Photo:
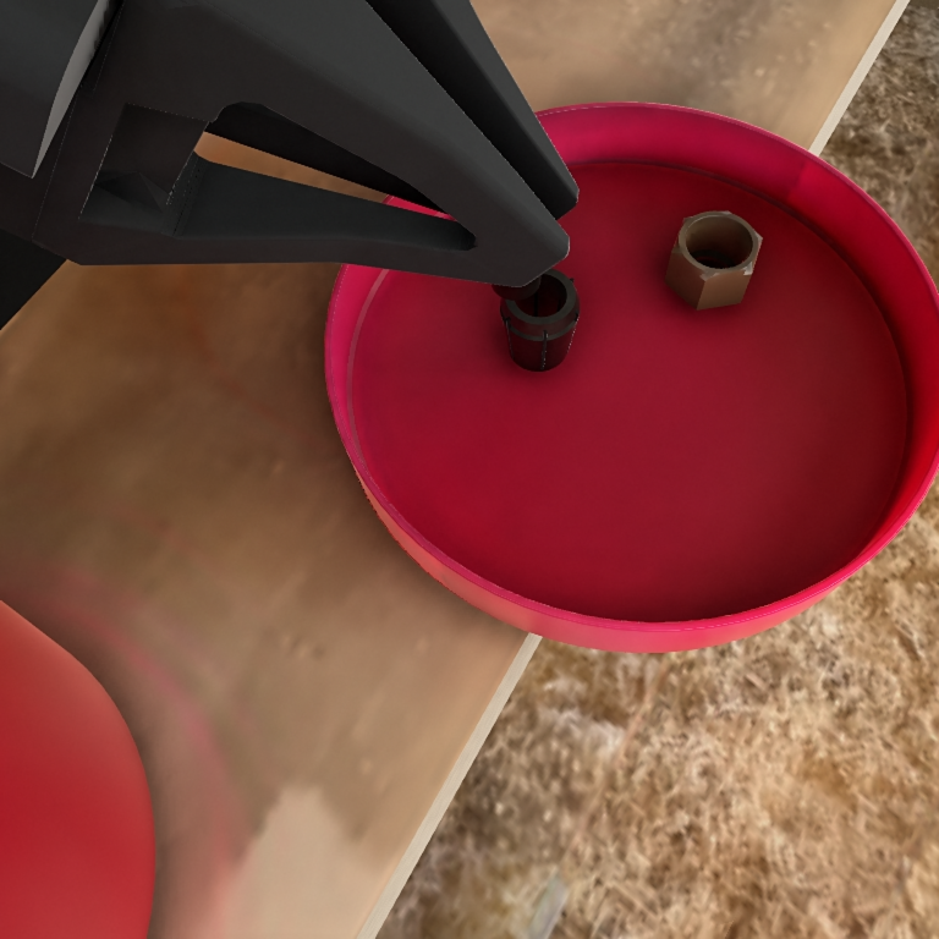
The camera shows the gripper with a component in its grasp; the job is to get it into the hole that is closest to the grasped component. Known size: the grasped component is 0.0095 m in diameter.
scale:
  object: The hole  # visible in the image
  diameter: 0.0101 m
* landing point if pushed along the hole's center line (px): [515, 290]
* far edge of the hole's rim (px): [540, 273]
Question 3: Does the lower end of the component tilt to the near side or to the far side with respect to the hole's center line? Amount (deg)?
far side, 1.2°
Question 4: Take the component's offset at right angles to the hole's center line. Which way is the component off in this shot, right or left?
It's off to the left.
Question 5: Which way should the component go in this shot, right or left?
It should go right.
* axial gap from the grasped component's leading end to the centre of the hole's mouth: 3 mm
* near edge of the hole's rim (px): [539, 317]
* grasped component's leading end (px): [515, 280]
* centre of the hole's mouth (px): [540, 295]
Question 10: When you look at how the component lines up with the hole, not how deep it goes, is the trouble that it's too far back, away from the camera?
Yes
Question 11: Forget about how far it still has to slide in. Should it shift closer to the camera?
Yes
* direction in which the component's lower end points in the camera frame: [0.06, 0.41, 0.91]
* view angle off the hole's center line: 36.6°
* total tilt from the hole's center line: 1.6°
